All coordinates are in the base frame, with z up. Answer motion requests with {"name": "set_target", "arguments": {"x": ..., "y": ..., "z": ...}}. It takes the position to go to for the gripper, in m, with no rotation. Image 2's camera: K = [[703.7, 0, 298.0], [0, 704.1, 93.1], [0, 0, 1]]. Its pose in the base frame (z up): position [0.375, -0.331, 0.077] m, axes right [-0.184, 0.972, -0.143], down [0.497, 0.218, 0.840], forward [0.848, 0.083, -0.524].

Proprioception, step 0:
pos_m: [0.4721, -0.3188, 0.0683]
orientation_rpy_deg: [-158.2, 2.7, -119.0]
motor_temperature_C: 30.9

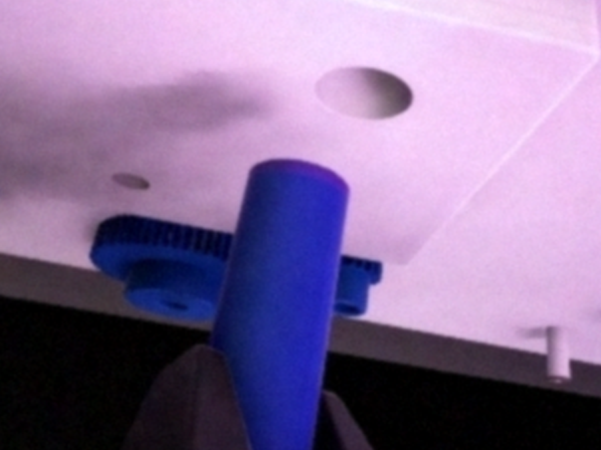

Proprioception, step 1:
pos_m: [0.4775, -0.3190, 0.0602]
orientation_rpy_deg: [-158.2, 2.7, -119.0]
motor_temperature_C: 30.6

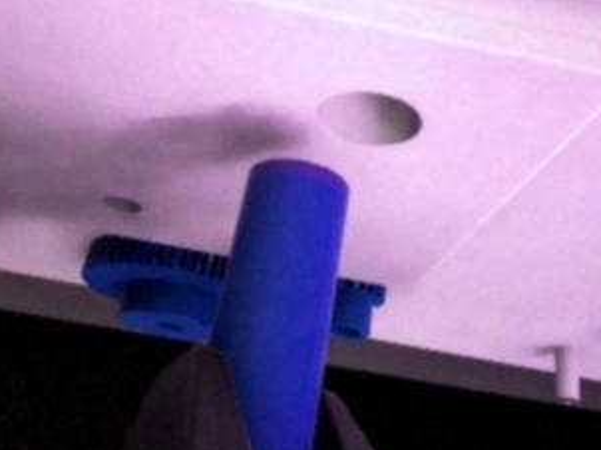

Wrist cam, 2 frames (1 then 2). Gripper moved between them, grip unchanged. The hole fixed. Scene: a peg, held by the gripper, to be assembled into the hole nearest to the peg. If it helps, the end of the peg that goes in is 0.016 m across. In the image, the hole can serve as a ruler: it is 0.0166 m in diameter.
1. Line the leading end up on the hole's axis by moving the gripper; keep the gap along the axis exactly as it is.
{"name": "set_target", "arguments": {"x": 0.4735, "y": -0.3101, "z": 0.0602}}
